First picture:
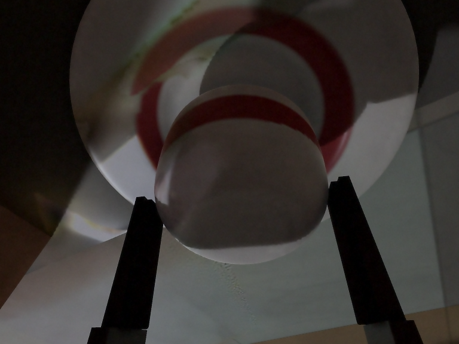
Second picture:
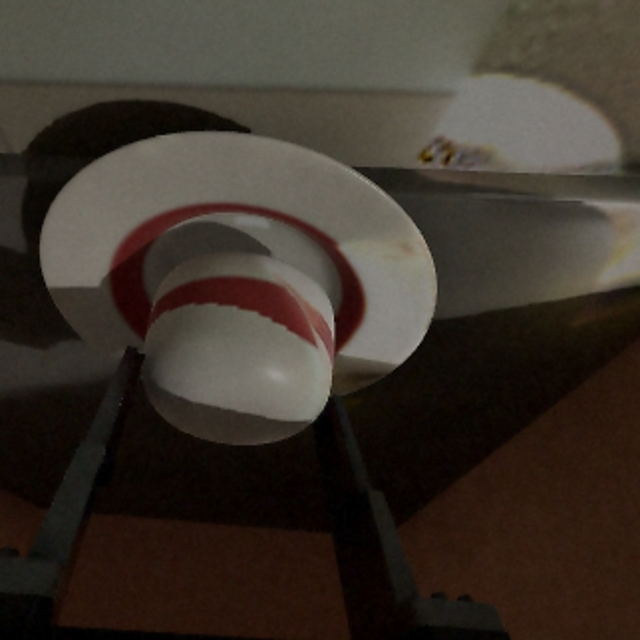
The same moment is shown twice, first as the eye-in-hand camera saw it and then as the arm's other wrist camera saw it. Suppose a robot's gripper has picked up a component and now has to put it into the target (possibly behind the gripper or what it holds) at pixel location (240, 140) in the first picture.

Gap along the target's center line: 2.9 mm
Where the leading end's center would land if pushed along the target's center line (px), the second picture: (245, 313)
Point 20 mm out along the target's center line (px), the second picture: (232, 358)
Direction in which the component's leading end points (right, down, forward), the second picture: [0.06, -0.83, 0.56]
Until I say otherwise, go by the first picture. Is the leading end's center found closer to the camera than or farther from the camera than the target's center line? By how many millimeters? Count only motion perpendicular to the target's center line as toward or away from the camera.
Farther, 7.8 mm
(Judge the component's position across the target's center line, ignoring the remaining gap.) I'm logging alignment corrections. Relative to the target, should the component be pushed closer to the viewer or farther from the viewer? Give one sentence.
It should be pushed closer to the viewer.
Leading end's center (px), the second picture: (244, 318)
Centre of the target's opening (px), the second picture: (238, 322)
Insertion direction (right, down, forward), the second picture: [0.08, -0.83, 0.55]
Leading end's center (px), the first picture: (240, 155)
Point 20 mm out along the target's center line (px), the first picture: (240, 162)
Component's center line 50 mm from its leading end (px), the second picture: (232, 422)
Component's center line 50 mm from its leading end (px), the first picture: (239, 230)
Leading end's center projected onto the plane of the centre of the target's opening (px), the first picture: (240, 152)
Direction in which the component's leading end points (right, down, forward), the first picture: [0.04, -0.62, 0.78]
